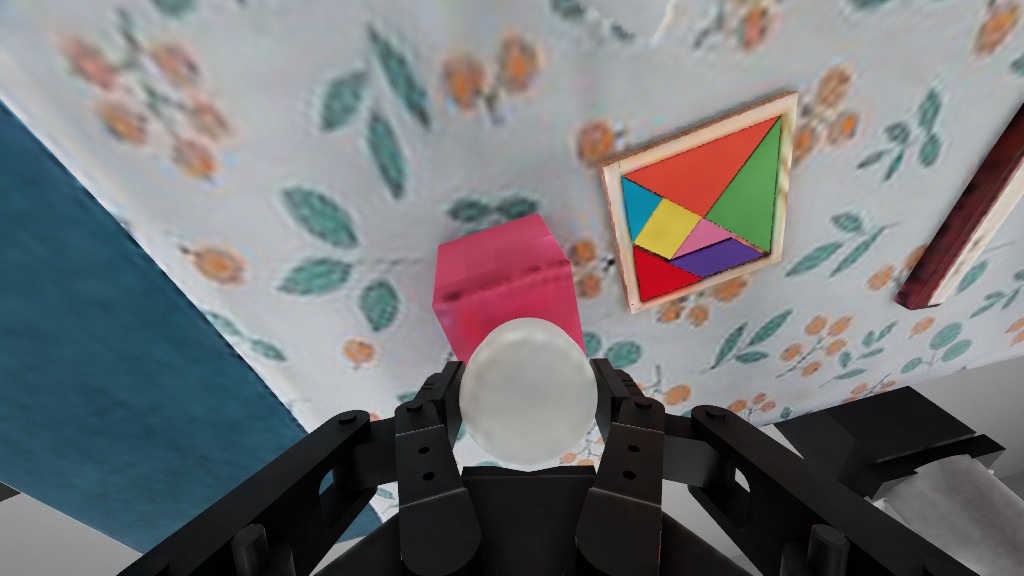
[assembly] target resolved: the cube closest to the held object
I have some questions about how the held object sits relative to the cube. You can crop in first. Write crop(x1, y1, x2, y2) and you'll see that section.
crop(320, 200, 630, 510)
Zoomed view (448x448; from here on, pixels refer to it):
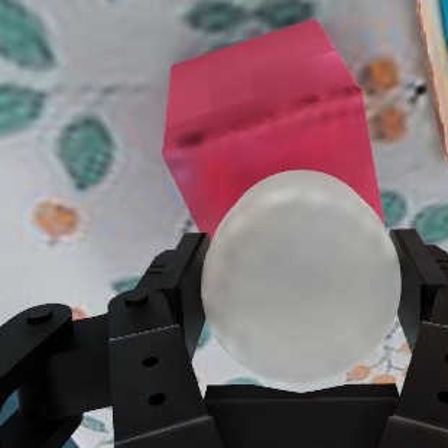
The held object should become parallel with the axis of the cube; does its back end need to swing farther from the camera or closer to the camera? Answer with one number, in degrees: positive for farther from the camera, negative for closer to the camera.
24
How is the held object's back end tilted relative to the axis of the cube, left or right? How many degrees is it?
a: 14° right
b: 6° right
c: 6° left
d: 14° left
c
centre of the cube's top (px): (286, 200)
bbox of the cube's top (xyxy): [157, 87, 391, 290]
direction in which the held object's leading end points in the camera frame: [0.04, -0.16, 0.99]
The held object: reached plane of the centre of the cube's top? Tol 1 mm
no
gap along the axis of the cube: 23.7 mm
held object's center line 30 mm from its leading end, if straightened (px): (318, 325)
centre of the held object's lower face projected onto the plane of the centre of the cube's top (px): (287, 200)
